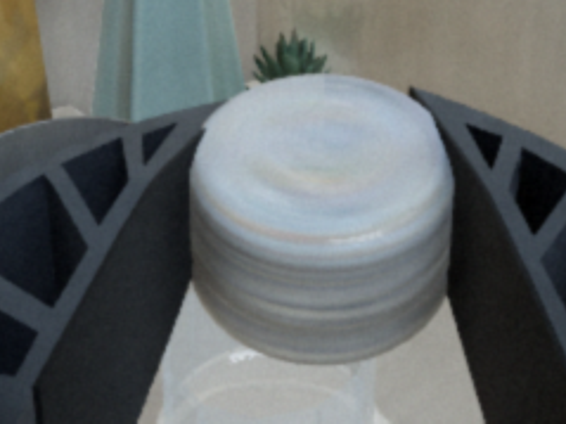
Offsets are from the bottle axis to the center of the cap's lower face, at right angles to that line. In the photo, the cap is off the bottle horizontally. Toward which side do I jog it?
The left side
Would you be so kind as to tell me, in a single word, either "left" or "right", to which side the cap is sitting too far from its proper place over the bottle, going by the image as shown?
right
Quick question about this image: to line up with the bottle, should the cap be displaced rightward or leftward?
It should be displaced leftward.
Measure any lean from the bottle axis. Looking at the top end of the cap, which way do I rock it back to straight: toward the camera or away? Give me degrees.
Away from the camera, 11°
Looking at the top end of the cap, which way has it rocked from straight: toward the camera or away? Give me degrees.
Toward the camera, 11°
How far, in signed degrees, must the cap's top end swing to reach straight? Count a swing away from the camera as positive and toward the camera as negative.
+11°
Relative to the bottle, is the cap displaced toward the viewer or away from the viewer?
Toward the viewer
